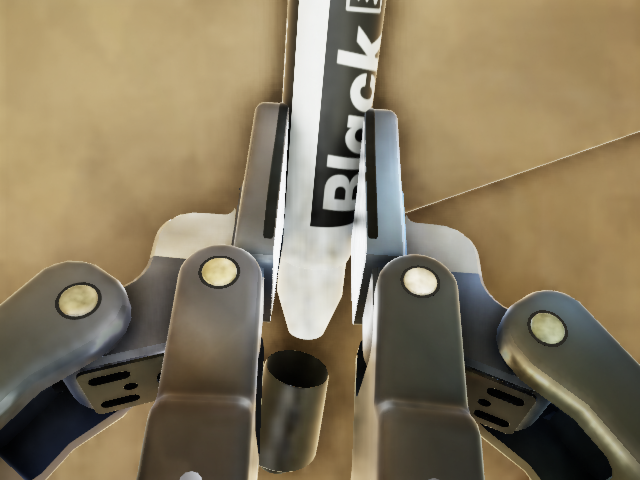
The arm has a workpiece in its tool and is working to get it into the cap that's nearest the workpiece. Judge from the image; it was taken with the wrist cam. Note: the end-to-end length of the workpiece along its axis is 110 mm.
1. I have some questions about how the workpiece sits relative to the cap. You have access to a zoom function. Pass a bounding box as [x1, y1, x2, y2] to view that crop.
[150, 110, 520, 480]
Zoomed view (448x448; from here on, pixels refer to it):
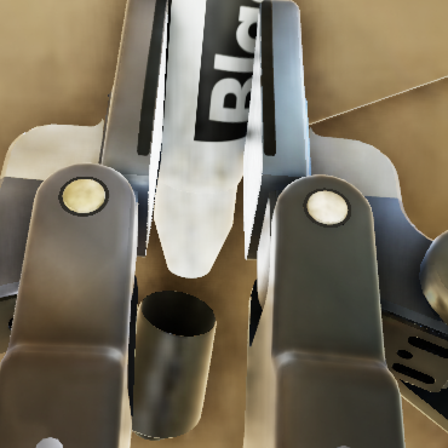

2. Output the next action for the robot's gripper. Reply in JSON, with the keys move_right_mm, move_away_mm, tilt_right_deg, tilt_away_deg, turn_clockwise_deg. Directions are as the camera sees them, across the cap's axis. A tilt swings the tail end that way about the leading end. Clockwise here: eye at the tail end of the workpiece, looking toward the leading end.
{"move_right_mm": 0.1, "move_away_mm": 0.4, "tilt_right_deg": 7, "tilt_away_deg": 1, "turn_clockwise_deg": 0}
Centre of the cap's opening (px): (178, 313)
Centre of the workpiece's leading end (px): (189, 266)
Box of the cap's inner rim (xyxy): [140, 291, 214, 337]
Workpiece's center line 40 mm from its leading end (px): (208, 59)
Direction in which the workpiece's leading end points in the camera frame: [-0.09, 0.92, 0.38]
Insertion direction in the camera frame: [-0.22, 0.90, 0.37]
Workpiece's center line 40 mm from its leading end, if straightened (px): (239, 63)
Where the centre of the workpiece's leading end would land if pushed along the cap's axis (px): (177, 314)
